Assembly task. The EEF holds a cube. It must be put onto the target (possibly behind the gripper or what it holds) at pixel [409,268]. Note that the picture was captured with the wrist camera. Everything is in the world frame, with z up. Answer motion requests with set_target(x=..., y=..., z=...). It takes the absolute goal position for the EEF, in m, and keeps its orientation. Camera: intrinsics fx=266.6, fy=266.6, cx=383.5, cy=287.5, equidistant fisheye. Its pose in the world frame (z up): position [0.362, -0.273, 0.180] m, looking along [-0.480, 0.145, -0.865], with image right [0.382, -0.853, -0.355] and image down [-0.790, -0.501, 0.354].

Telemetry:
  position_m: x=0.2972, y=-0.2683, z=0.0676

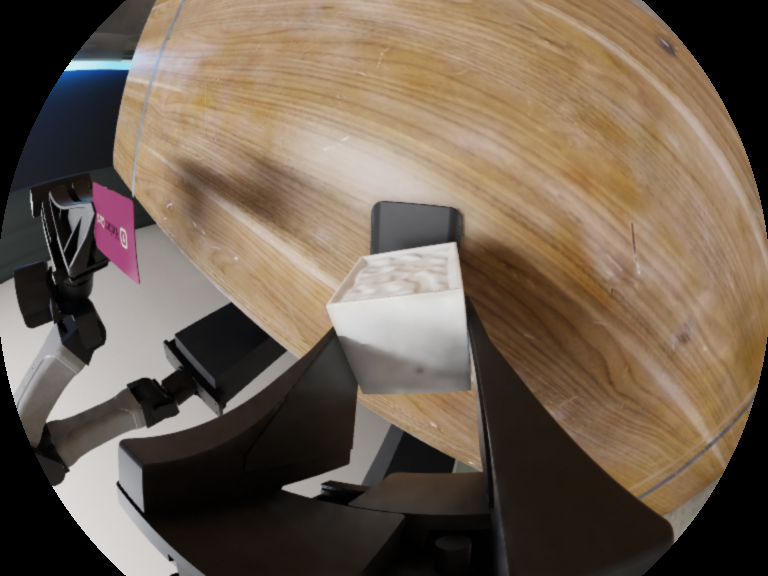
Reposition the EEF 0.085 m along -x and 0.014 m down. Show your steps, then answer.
Now at x=0.2972, y=-0.2683, z=0.0676
Move by x=-0.0850, y=0.0000, z=-0.0140
x: 0.2972 - 0.0850 = 0.2122
y: -0.2683 + 0.0000 = -0.2683
z: 0.0676 - 0.0140 = 0.0536
Answer: set_target(x=0.2122, y=-0.2683, z=0.0536)

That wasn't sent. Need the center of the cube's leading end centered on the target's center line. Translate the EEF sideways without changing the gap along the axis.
set_target(x=0.2936, y=-0.2552, z=0.0676)
